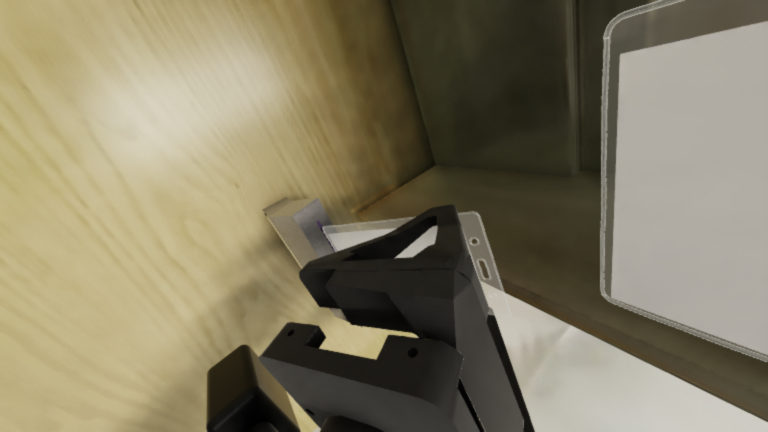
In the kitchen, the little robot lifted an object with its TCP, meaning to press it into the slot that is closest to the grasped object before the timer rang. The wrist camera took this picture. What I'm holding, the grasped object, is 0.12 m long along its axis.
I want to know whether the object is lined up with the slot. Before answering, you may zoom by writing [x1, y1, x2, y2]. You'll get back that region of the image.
[310, 162, 580, 432]
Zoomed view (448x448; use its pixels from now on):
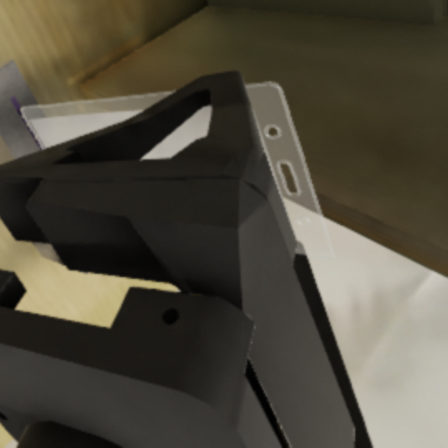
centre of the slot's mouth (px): (56, 171)
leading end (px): (55, 171)
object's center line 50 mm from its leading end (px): (137, 173)
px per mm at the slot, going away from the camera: 1.6
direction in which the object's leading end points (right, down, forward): [-0.78, 0.09, 0.62]
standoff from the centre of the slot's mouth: 4 mm
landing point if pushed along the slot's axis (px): (50, 170)
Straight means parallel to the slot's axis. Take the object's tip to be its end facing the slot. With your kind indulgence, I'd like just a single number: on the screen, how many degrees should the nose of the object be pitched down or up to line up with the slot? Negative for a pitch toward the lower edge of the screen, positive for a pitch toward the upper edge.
+5°
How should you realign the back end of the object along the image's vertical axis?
Tilt it down
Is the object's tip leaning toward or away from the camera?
It's leaning toward the camera.
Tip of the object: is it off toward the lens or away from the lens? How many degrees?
Toward the lens, 4°
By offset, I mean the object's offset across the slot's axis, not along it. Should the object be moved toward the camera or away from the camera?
away from the camera
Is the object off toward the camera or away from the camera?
toward the camera
